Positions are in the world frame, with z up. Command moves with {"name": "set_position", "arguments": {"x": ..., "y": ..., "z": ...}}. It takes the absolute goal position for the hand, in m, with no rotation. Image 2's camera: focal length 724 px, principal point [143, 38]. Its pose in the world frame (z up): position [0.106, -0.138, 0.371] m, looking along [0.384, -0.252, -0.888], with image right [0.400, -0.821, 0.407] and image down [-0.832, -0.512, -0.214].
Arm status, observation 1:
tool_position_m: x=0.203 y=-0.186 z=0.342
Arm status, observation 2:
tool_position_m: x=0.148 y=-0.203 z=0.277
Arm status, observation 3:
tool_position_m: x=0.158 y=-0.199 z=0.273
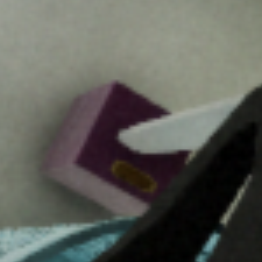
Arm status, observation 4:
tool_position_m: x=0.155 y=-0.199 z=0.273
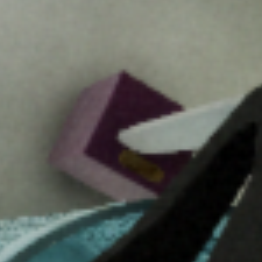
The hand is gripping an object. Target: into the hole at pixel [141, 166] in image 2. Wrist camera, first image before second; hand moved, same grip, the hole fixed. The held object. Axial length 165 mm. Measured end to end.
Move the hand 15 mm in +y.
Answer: {"name": "set_position", "arguments": {"x": 0.155, "y": -0.184, "z": 0.273}}
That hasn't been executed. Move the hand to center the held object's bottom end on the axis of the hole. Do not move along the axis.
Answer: {"name": "set_position", "arguments": {"x": 0.151, "y": -0.205, "z": 0.273}}
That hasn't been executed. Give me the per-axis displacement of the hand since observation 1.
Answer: x=-0.048 y=-0.013 z=-0.069
